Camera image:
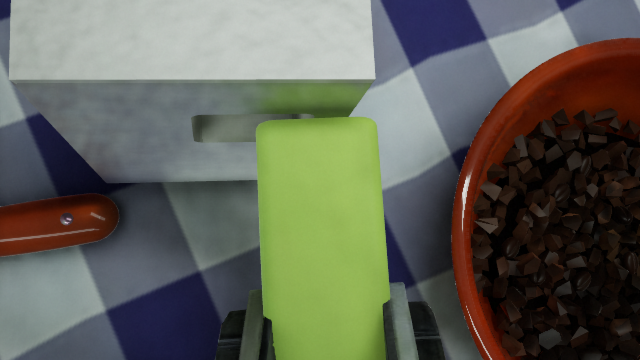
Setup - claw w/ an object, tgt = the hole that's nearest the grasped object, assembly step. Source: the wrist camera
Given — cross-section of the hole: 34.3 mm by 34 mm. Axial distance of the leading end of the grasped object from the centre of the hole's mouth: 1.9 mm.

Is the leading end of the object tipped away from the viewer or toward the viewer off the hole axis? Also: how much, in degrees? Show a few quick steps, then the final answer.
If it were straight, the object would be seen about 76° from end-on
It's seen about 76° from end-on
Its tail end leans 76 - 76 = 0°
Answer: 0°

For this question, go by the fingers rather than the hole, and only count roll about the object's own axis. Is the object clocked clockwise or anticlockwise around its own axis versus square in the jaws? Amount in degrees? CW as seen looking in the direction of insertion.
6° clockwise

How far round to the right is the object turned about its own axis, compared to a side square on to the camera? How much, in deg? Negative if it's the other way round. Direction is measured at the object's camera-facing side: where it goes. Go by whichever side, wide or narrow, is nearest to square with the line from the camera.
4

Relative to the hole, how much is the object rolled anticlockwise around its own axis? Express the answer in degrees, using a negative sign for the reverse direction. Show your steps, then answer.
Across its leading end, its midline runs from (258, 133) to (368, 128)
Matched to the hole, that would run from (258, 131) to (367, 129)
So it's rolled about 5° anticlockwise
Answer: 5

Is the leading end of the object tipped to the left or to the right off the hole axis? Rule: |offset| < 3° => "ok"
ok
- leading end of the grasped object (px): (313, 130)
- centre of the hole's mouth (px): (250, 129)
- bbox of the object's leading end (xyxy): [256, 113, 376, 145]
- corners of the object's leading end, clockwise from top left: (256, 118), (376, 113), (362, 141), (259, 145)
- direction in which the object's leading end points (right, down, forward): [-0.06, -0.98, 0.18]
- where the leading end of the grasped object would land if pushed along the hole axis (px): (313, 124)
